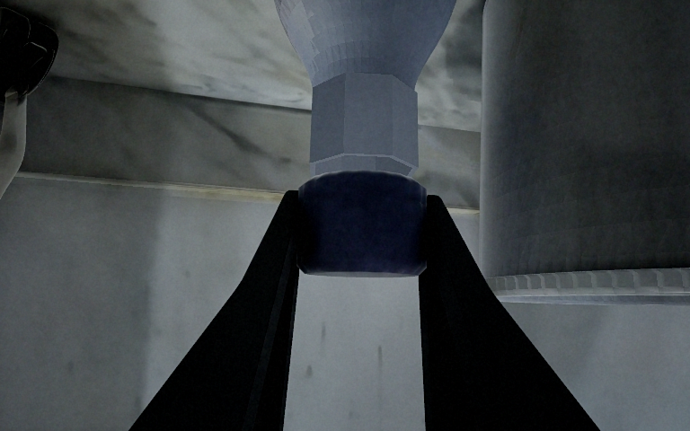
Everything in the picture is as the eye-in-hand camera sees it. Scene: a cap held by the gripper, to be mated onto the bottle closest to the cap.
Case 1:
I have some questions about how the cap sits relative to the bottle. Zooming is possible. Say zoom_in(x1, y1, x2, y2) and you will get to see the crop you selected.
zoom_in(280, 110, 470, 300)
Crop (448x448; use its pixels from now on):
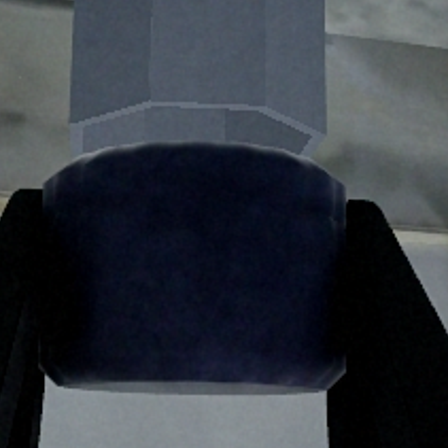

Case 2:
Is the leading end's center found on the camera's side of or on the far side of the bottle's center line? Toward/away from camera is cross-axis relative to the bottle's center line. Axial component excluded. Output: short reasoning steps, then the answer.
Leading end at (193, 178), bottle at (193, 146)
Gap along the axis ≈ 2.5 mm
Pushed straight on, it lands at (193, 158)
Its miss has a component of 11.5 px away from the camera
Scale that way ≈ 2.69 px/mm
Offset = 11.5 / 2.69 = 4.3 mm
Answer: far side

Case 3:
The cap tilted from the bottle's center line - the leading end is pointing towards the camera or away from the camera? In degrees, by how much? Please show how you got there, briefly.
Leading end at (193, 178)
20 mm back along its center line: (191, 352)
If it were straight, that would be at (190, 352)
The difference has a component of 0.4 px away from the camera
At about 1.0 px/mm, that's 0.4 / 1.0 = 0.4 mm
Its back end leans asin(0.4 / 20) = 1° that way, so its leading end points towards the camera
Answer: 1° towards

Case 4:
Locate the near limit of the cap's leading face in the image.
(194, 134)

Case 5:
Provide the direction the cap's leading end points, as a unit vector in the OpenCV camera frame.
[0.02, -0.98, 0.19]

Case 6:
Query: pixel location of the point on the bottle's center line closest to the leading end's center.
(192, 167)
